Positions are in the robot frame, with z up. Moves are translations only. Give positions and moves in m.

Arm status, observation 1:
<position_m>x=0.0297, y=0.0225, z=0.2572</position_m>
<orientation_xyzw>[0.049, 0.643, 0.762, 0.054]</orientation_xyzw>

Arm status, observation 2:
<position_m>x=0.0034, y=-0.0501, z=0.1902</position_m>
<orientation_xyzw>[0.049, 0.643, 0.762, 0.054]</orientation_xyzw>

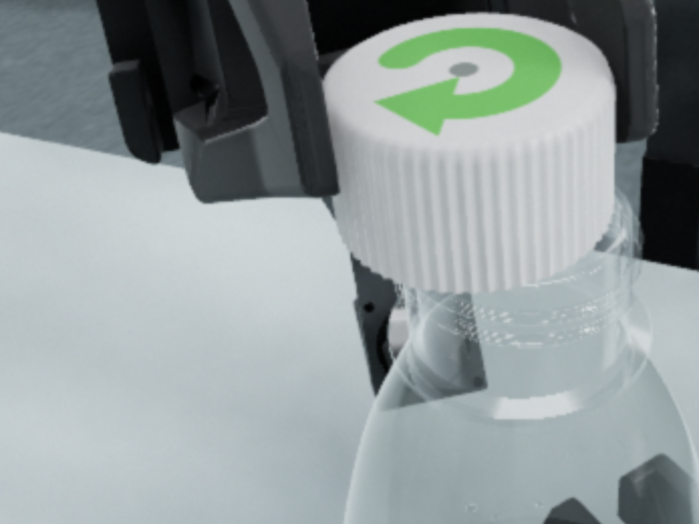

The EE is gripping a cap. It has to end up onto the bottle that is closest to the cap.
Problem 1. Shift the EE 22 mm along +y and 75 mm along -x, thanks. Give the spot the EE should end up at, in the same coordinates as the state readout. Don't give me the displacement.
x=-0.0716, y=-0.0281, z=0.1902

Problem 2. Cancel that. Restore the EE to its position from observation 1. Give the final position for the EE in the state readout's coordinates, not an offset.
x=0.0297, y=0.0225, z=0.2572
